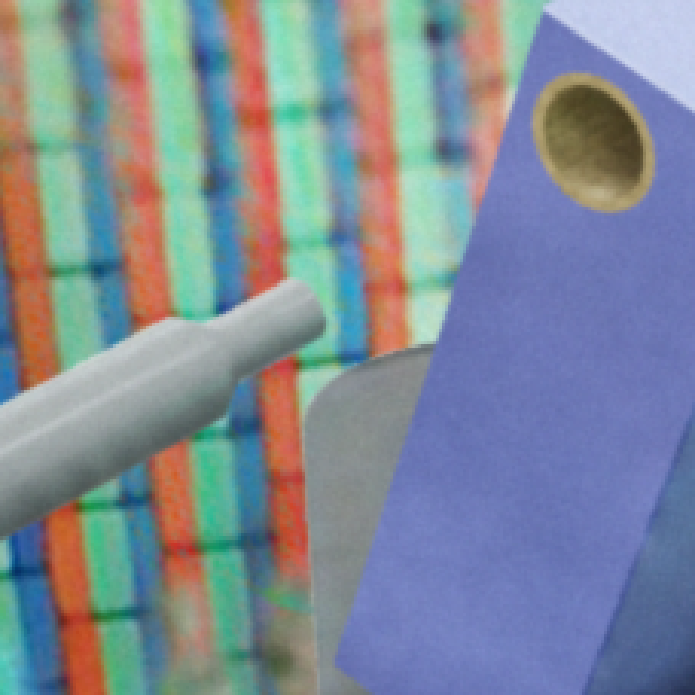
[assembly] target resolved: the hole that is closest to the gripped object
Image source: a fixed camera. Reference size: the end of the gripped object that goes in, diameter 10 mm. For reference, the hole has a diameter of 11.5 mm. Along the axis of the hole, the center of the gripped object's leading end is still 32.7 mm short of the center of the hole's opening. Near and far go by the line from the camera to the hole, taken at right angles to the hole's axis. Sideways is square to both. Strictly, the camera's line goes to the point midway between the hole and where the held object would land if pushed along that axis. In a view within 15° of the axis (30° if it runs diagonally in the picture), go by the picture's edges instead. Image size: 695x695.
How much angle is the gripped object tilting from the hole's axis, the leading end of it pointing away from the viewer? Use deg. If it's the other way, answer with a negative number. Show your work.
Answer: If it were straight, the gripped object would be seen about 48° from end-on
It's seen about 58° from end-on
Its rear end leans 58 - 48 = 10° away from the viewer, so its leading end points toward the viewer
Answer: -10
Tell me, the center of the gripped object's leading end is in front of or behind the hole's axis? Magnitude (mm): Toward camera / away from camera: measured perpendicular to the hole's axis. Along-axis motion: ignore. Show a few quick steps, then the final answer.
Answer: Leading end at (303, 309), hole at (593, 143)
Gap along the axis ≈ 32.7 mm
Pushed straight in, it lands at (523, 175)
Its miss has a component of 76.5 px away from the viewer
Scale that way ≈ 7.72 px/mm
Offset = 76.5 / 7.72 = 9.9 mm
Answer: 9.9 mm behind
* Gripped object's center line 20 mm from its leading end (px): (130, 402)
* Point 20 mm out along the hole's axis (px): (462, 223)
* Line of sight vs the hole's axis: 43°
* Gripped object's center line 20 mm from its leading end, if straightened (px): (153, 401)
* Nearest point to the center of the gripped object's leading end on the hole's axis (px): (373, 278)
